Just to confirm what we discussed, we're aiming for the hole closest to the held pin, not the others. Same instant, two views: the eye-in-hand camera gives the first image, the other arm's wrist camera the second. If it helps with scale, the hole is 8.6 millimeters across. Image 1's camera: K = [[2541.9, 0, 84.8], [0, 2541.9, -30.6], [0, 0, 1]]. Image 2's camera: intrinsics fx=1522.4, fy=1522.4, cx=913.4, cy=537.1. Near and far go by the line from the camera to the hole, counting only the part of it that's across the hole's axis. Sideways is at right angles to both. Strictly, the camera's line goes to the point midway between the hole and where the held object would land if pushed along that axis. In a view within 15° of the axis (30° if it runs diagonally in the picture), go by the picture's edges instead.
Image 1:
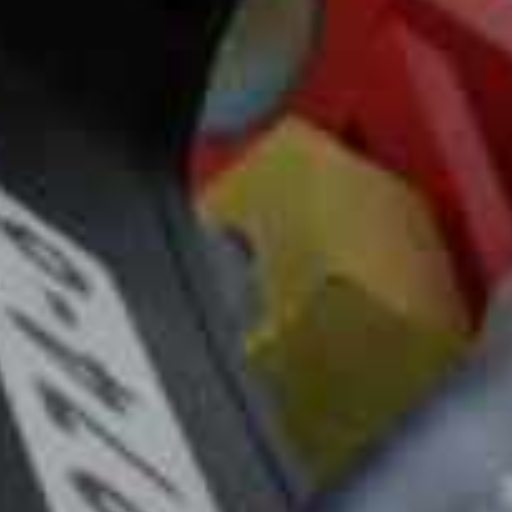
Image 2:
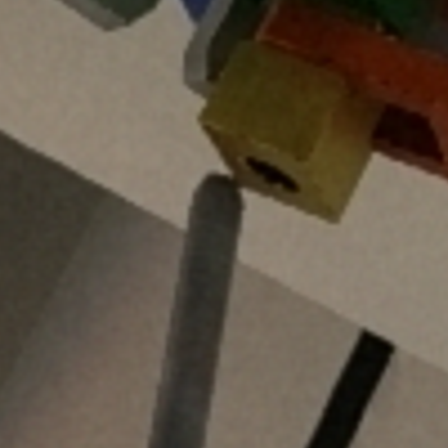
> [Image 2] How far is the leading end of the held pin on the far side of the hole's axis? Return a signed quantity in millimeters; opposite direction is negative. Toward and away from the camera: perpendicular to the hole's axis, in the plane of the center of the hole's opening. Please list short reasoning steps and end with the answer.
Image 2: leading end at (222, 177), hole at (269, 174)
Image 1: leading end at (241, 319), hole at (207, 284)
Let g be the gap along the axis, d the offset away from image 2's camera, and s the offset to the right in image 2
s ≈ -6.0 mm
In image 2 it looks 4.1 mm out along the axis: 0.95 g + 0.31 d = 4.1
In image 1 it looks -3.5 mm out along the axis: 0.82 g - 0.47 d + 0.33 s = -3.5
Solving: g = 2.1 mm, d = 6.9 mm
Answer: +6.9

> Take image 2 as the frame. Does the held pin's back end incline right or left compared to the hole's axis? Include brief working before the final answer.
Leading end at (222, 177)
30 mm back along its center line: (192, 350)
If it were straight, that would be at (141, 336)
The difference has a component of 52.7 px right
At about 6.91 px/mm, that's 52.7 / 6.91 = 7.6 mm
Its back end leans asin(7.6 / 30) = 15° that way, so its leading end points left
Answer: Right
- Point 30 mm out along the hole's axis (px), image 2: (189, 334)
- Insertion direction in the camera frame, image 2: [0.32, -0.91, 0.26]
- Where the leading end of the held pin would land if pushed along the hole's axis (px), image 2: (228, 167)
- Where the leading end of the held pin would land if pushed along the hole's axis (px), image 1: (261, 331)

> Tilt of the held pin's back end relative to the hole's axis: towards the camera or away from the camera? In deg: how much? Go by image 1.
Away, 11°

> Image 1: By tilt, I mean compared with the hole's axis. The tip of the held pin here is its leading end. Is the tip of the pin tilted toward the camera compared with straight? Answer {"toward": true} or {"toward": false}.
{"toward": true}
